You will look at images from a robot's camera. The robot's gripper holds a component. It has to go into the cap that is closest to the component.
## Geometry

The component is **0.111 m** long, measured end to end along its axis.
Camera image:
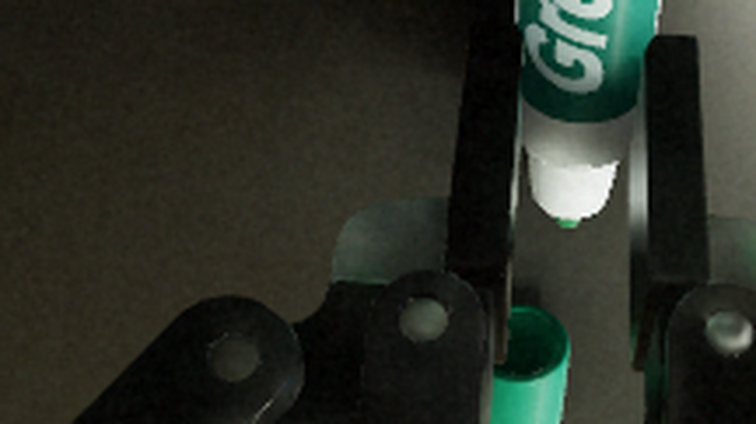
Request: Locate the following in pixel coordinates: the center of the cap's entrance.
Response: [519, 341]

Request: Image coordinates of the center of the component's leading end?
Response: [567, 220]

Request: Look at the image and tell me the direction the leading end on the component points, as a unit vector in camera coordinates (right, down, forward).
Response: [-0.05, 0.67, 0.74]

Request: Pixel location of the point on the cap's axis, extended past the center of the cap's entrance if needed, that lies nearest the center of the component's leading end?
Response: [527, 232]

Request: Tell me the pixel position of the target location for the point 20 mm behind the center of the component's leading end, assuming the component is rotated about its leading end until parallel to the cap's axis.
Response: [577, 123]

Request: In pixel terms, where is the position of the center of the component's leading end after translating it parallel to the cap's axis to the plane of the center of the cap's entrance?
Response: [555, 329]

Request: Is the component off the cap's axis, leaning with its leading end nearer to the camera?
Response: No

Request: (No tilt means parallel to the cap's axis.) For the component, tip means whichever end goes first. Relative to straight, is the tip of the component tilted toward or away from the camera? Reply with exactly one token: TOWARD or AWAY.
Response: AWAY

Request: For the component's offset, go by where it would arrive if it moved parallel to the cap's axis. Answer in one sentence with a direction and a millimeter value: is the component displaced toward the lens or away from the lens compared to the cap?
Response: It is displaced 3.1 mm away from the lens.

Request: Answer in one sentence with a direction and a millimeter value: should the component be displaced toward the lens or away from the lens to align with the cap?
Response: It should be displaced 3.1 mm toward the lens.

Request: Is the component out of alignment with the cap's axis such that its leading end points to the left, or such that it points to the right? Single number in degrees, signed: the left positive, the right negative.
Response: -1

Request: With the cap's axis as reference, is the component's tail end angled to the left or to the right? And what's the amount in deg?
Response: 1° left

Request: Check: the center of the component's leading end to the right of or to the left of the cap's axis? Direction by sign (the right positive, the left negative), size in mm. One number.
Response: +5.7
